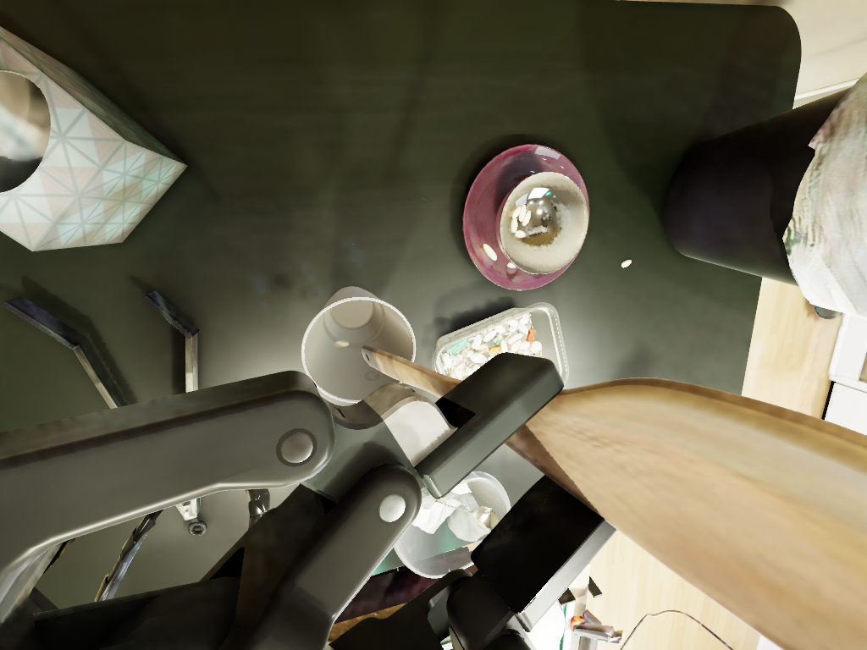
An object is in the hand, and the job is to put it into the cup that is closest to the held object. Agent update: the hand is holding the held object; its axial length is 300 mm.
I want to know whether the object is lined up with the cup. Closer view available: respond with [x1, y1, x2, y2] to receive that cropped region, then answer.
[260, 220, 470, 430]
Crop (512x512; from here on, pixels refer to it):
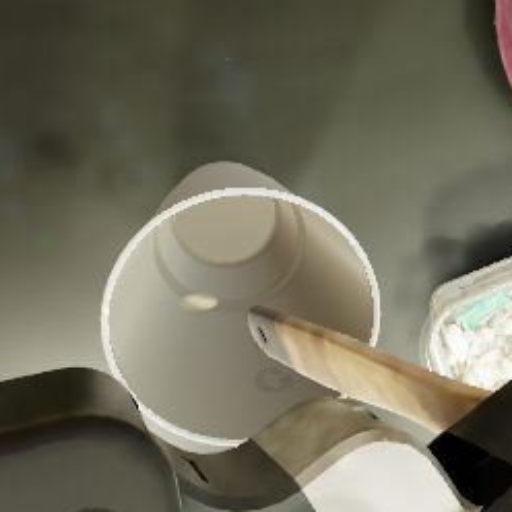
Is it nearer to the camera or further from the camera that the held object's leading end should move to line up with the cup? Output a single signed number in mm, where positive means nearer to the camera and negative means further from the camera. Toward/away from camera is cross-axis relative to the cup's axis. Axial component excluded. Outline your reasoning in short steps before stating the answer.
Leading end at (260, 330), cup at (246, 322)
Gap along the axis ≈ 19.8 mm
Pushed straight in, it lands at (255, 311)
Its miss has a component of 8.7 px nearer to the camera
Scale that way ≈ 2.64 px/mm
Offset = 8.7 / 2.64 = 3.3 mm
So: -3.3
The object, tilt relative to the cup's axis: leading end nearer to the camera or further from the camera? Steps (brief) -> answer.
Leading end at (260, 330)
50 mm back along its center line: (300, 349)
If it were straight, that would be at (275, 392)
The difference has a component of 33.3 px nearer to the camera
At about 3.26 px/mm, that's 33.3 / 3.26 = 10.2 mm
Its rear end leans asin(10.2 / 50) = 12° that way, so its leading end points further from the camera
So: further
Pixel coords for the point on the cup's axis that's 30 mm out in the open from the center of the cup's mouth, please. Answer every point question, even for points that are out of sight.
(252, 353)
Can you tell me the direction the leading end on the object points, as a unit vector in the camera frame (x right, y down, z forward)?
[-0.39, -0.03, 0.92]
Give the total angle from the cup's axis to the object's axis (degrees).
16
